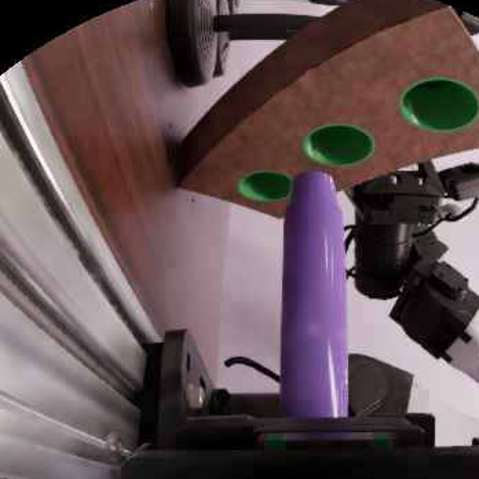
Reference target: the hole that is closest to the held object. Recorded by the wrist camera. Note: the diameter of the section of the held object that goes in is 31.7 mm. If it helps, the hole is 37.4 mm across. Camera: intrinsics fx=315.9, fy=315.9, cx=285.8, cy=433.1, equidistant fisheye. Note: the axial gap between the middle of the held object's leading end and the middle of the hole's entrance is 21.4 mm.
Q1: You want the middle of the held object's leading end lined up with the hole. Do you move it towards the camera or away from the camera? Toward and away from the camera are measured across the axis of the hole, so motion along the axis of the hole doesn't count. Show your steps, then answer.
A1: Leading end at [312, 181], hole at [338, 146]
Gap along the axis ≈ 21.4 mm
Pushed straight in, it lands at [311, 155]
Its miss has a component of 8.1 px away from the camera
Scale that way ≈ 1.01 px/mm
Offset = 8.1 / 1.01 = 8.0 mm
Final answer: Towards

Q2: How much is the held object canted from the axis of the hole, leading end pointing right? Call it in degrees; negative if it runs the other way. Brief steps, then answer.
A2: Leading end at [312, 181]
50 mm back along its center line: [314, 256]
If it were straight, that would be at [315, 257]
The difference has a component of 1.4 px left
At about 1.94 px/mm, that's 1.4 / 1.94 = 0.7 mm
Its back end leans asin(0.7 / 50) = 1° that way, so its leading end points right
Final answer: +1

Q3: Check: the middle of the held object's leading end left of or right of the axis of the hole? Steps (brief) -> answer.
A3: Leading end at [312, 181], hole at [338, 146]
Gap along the axis ≈ 21.4 mm
Pushed straight in, it lands at [311, 155]
Its miss has a component of 28.4 px left
Scale that way ≈ 1.76 px/mm
Offset = 28.4 / 1.76 = 16.1 mm
Final answer: Left
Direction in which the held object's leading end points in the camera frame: [0.01, -0.99, -0.16]
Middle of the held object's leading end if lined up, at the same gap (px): [341, 173]
